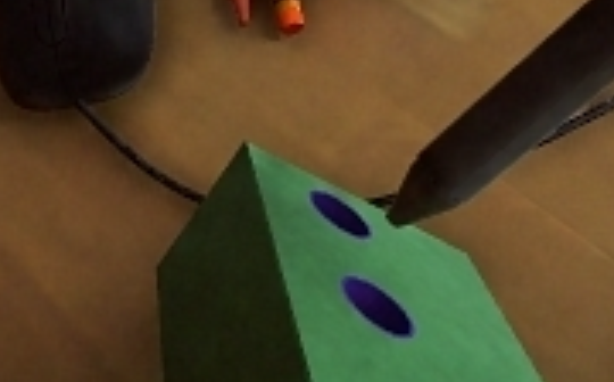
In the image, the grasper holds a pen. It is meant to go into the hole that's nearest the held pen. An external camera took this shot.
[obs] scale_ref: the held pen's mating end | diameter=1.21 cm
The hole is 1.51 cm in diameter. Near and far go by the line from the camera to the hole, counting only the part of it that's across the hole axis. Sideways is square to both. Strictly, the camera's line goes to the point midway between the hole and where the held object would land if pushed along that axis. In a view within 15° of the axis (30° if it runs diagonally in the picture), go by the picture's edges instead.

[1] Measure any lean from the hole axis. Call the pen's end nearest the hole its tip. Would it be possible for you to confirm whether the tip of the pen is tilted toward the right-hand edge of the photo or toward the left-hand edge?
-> It is tilted toward the left-hand edge.
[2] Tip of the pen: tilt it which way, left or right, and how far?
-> 8° to the right
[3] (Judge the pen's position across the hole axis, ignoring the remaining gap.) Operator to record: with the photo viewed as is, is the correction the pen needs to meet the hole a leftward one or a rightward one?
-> Rightward
